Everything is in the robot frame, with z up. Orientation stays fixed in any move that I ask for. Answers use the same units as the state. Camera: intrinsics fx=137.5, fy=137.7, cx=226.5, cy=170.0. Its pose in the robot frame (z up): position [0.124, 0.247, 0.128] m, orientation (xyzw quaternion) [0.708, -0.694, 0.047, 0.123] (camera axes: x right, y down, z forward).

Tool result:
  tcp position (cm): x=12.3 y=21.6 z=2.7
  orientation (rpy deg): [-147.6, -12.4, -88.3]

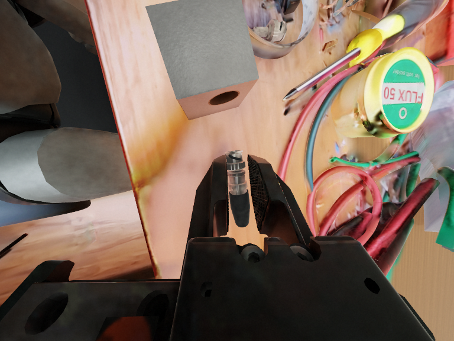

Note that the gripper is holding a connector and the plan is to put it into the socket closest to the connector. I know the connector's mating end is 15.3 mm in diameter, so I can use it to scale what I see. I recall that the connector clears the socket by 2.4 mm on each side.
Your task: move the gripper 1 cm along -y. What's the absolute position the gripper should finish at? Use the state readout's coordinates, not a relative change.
x=12.3 y=20.6 z=2.7
